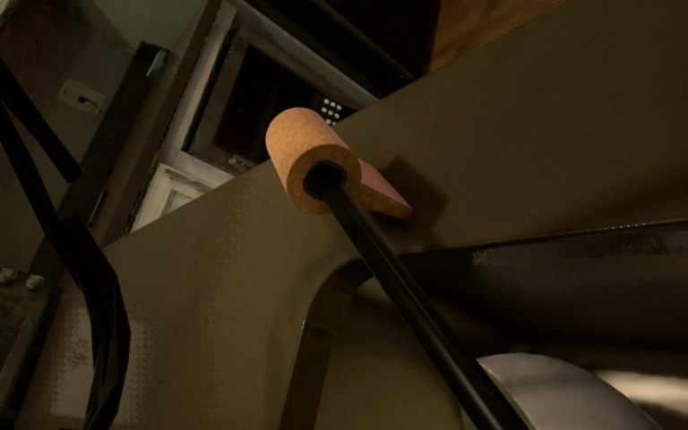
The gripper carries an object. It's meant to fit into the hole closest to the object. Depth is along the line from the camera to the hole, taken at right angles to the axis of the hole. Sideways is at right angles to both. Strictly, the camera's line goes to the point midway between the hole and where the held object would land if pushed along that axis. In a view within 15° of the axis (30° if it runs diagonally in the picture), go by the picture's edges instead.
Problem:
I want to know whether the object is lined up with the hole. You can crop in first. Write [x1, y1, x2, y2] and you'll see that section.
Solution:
[280, 140, 380, 240]
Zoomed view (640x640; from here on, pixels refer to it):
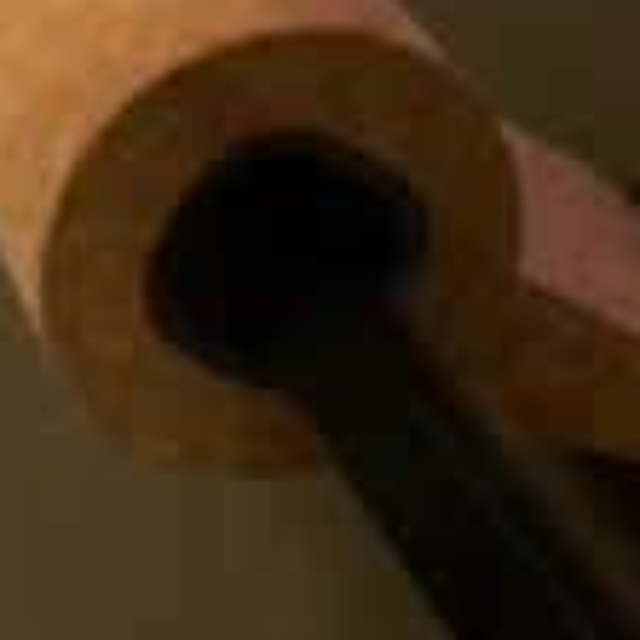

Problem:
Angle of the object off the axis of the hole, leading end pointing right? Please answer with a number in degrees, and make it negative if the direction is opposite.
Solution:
-1.6

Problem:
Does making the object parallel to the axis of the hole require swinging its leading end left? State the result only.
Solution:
No

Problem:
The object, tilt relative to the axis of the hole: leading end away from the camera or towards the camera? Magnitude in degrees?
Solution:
Towards, 2.3°

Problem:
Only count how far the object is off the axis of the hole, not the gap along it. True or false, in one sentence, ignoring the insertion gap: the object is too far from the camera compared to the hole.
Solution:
True, it is too far from the camera.
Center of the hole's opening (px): (288, 264)
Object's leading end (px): (334, 337)
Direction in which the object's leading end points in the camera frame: [-0.36, -0.51, 0.78]
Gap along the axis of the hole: 3.4 mm
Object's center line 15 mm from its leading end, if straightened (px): (420, 469)
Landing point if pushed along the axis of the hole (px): (316, 310)
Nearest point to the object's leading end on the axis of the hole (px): (305, 290)
